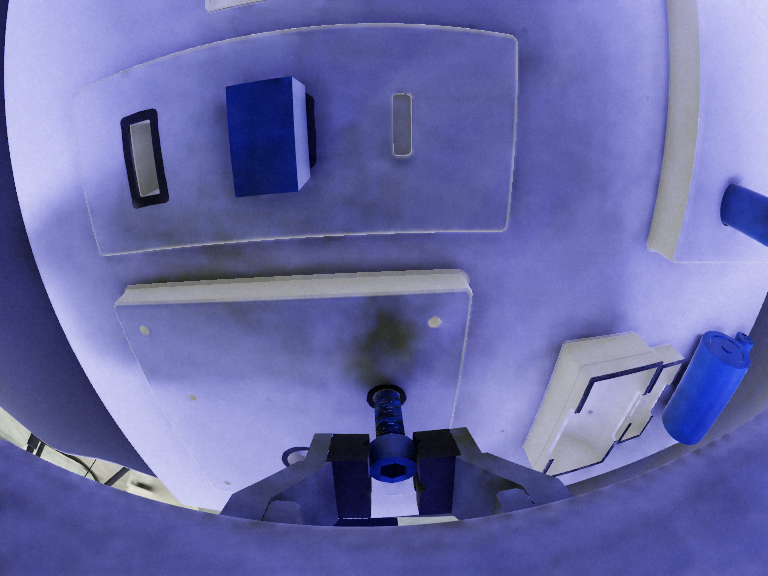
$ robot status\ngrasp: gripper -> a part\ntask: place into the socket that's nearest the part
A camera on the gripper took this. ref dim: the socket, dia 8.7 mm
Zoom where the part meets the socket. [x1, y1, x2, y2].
[320, 350, 450, 480]
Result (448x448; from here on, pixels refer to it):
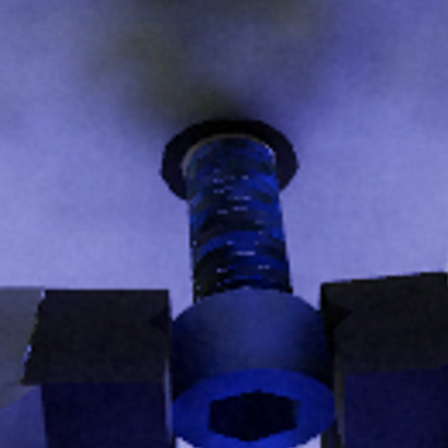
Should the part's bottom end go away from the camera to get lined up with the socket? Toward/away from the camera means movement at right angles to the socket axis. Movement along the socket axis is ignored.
Yes
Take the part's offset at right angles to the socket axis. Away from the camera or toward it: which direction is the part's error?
Toward the camera.
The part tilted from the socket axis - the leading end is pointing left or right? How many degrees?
Right, 0.7°
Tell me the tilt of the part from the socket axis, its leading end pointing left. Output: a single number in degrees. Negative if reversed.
-0.7
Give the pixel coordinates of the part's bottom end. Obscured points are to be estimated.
[230, 165]
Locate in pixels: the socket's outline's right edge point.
[275, 160]
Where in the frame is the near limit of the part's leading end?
[227, 132]
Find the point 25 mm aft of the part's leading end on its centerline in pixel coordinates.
[248, 385]
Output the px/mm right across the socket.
10.6
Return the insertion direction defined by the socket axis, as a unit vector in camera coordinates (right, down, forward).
[-0.06, -0.47, 0.88]
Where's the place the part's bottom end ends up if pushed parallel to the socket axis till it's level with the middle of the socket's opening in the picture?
[229, 152]
